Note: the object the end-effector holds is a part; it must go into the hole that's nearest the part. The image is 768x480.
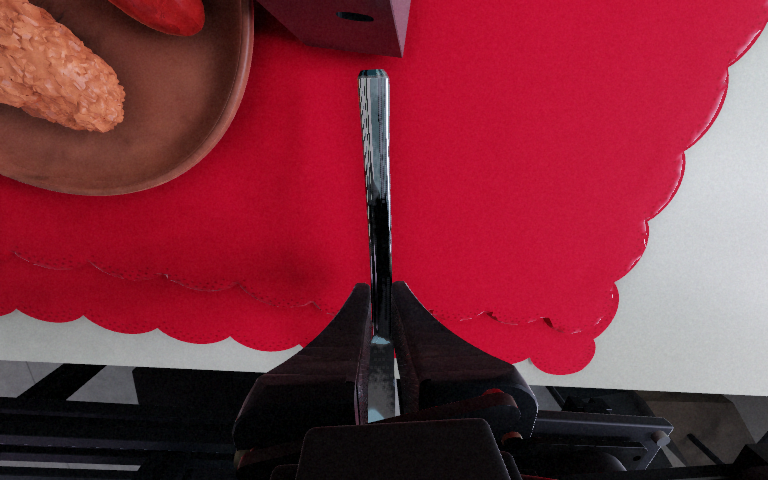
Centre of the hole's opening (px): (354, 16)
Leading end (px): (372, 70)
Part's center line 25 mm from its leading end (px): (375, 151)
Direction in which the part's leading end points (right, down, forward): [-0.02, -0.92, -0.39]
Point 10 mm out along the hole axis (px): (351, 55)
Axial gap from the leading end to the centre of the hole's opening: 12.5 mm
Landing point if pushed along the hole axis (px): (377, 23)
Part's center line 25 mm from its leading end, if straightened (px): (363, 150)

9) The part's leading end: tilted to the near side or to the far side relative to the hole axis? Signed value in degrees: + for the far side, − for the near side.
-3

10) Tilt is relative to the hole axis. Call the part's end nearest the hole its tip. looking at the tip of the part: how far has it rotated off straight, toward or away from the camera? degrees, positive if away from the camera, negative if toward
-3°

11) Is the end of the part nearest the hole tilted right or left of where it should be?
left

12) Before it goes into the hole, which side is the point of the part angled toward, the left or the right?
It's angled toward the left.

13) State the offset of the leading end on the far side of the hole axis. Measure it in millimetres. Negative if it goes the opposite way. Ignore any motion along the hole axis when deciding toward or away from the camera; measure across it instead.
1.4
